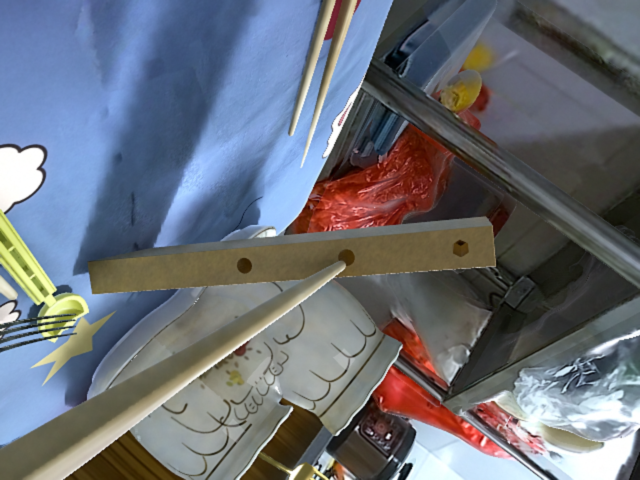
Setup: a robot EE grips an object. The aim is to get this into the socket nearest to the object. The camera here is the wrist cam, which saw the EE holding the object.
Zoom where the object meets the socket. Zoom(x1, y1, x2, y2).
zoom(310, 210, 410, 310)
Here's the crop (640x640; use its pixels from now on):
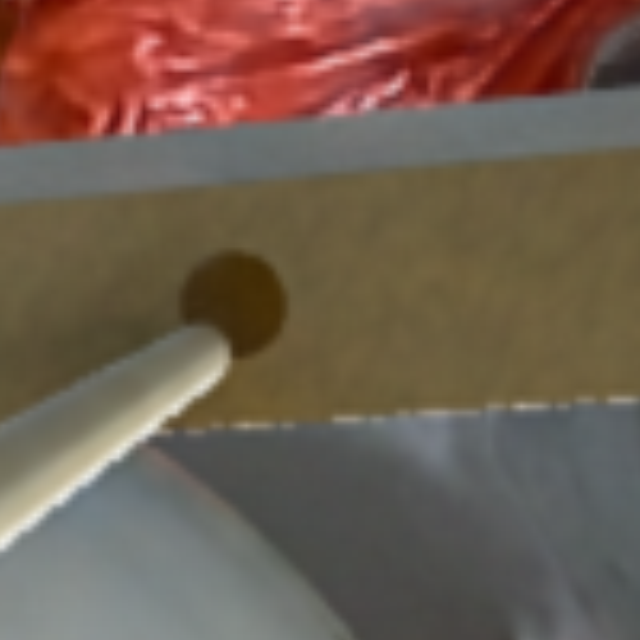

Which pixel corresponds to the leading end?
x=206, y=349

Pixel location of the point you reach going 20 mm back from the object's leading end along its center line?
x=116, y=407

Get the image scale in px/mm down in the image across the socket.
15.2

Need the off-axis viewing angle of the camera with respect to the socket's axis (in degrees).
14

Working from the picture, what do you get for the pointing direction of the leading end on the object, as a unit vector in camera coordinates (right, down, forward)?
[0.31, -0.13, 0.94]

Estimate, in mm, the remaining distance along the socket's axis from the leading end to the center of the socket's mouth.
Unclear from nearly end-on: about 0 to 20 mm. A look from the side would help.

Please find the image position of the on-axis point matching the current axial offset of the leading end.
x=231, y=305

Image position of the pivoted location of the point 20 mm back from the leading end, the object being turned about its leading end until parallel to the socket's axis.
x=133, y=400

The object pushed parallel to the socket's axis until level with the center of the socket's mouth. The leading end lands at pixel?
x=208, y=348

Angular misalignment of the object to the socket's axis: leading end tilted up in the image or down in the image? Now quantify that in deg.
1° up

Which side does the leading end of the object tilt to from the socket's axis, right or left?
right

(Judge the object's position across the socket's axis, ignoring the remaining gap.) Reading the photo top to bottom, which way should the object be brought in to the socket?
Toward the top

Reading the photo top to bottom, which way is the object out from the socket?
Toward the bottom

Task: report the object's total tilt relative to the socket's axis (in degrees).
3
